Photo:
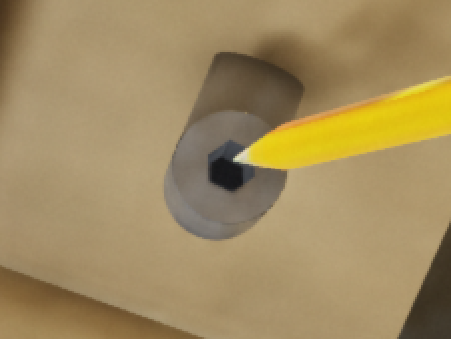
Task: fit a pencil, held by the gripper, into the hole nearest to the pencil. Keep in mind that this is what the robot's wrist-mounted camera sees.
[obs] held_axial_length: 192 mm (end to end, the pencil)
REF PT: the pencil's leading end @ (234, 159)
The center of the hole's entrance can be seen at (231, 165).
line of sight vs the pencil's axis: 27°
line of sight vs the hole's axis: 14°
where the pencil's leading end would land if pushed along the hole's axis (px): (230, 166)
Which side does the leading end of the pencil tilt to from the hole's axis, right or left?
left
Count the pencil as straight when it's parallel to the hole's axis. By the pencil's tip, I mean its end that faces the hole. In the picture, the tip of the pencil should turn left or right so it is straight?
right
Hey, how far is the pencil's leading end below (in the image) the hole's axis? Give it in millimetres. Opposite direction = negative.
0.1
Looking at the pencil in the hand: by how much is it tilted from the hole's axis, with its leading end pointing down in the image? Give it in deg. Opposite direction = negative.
-4
